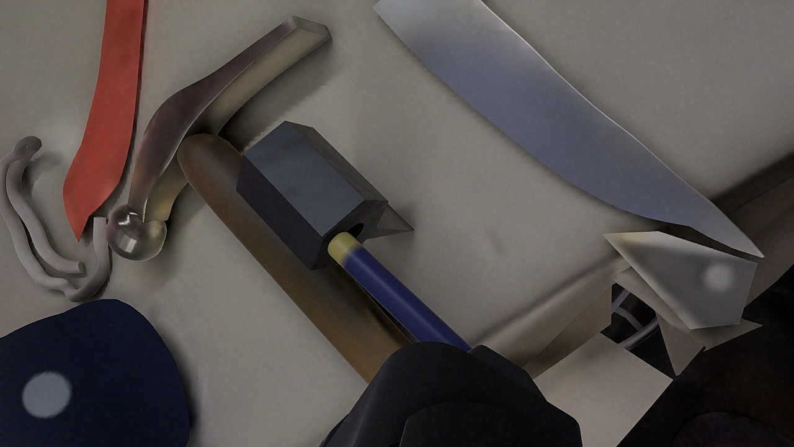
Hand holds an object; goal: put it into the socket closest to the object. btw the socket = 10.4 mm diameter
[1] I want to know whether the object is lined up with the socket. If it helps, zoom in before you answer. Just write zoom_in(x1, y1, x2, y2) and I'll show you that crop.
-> zoom_in(260, 190, 420, 350)
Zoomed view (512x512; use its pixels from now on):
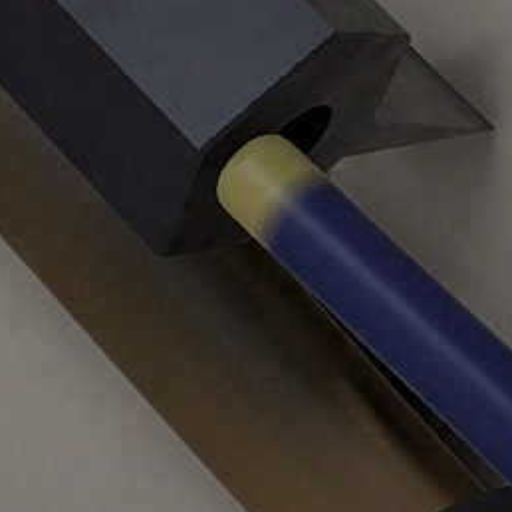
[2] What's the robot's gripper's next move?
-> Swing the object's tail end 3 degrees to the left and 5 degrees further from the camera, pivoting on its leading end. Move the object 3.9 mm to the right and 9.7 mm further from the camera. Then push it straight in.
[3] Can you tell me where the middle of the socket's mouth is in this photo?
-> [289, 146]
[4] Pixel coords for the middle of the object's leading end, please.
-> [245, 164]
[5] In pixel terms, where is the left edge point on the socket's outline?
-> [248, 186]
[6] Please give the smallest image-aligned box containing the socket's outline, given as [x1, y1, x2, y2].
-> [246, 104, 332, 188]
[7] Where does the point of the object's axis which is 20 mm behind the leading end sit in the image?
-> [406, 316]
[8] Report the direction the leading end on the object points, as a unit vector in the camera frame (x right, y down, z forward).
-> [-0.70, -0.62, 0.37]
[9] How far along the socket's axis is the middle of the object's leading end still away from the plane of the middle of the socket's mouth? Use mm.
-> 1.7 mm
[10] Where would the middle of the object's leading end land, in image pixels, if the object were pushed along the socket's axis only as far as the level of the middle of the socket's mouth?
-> [233, 151]
